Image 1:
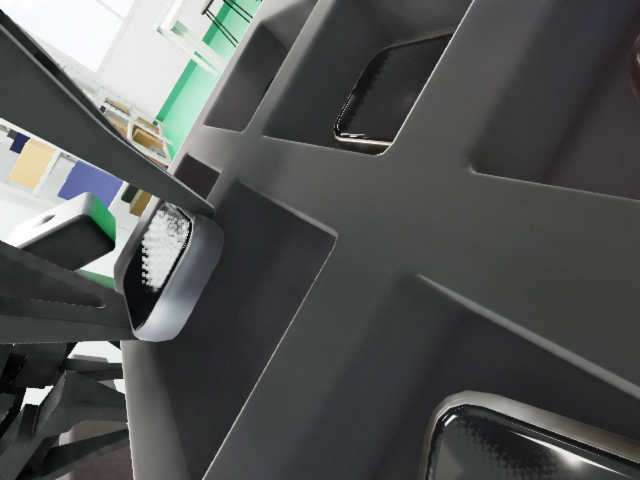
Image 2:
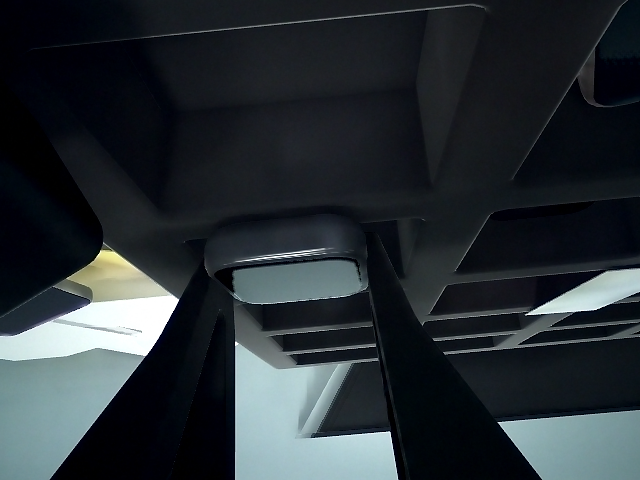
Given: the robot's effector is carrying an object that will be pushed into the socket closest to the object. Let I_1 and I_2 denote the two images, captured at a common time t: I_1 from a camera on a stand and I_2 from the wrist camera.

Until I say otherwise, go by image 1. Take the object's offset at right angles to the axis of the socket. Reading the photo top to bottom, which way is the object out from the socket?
Toward the top
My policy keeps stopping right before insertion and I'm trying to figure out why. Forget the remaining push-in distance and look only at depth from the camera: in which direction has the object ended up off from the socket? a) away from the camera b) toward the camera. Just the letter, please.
a
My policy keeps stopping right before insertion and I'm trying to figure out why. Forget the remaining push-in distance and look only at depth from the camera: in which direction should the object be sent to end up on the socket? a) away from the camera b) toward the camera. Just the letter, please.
b
